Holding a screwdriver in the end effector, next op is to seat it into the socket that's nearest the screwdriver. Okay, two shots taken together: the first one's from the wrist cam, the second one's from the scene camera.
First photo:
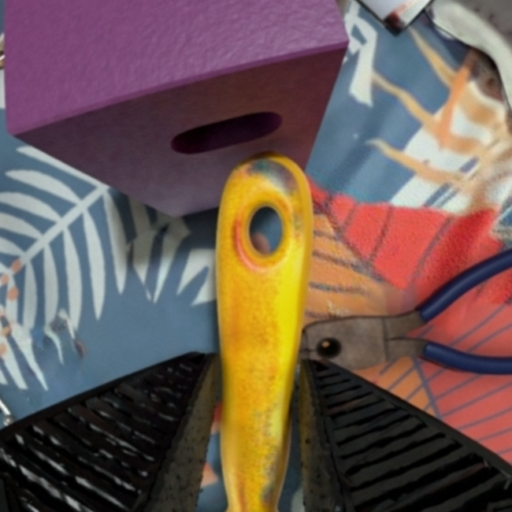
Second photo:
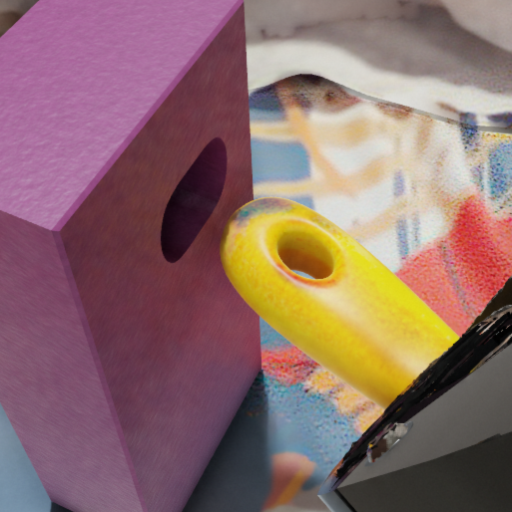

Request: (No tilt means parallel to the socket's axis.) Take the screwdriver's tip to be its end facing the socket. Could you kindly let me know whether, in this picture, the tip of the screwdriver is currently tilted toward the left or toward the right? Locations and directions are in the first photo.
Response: The tip is tilted toward the right.
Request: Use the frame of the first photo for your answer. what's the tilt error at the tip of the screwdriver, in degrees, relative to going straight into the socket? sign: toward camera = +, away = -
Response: +4°
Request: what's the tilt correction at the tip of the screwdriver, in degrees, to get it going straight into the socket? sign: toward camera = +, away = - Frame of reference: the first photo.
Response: -4°
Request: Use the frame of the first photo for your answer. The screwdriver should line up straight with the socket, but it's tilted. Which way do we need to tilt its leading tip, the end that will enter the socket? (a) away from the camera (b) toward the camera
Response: a
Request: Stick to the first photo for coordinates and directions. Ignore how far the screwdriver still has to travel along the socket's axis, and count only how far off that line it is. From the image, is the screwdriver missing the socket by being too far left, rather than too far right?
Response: No
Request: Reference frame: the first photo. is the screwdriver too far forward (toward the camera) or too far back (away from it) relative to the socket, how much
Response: too far back, 11.7 mm
